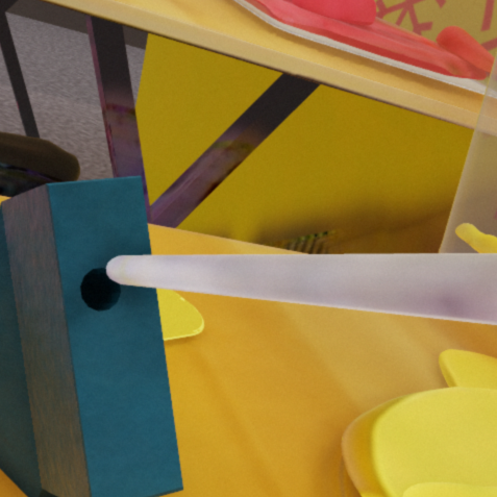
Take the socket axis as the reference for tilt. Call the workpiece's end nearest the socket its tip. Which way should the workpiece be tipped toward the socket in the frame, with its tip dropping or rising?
dropping
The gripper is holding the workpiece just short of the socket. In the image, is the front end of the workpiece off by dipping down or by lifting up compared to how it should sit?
up
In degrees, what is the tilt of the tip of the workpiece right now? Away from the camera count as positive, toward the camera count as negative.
-2°
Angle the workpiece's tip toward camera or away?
away
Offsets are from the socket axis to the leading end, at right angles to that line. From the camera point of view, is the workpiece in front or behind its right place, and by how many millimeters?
Behind, 2.6 mm
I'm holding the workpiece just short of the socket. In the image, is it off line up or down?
up
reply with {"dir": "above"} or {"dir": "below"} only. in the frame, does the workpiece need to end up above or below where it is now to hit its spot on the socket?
{"dir": "below"}
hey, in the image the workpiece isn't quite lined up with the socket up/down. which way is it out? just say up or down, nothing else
up
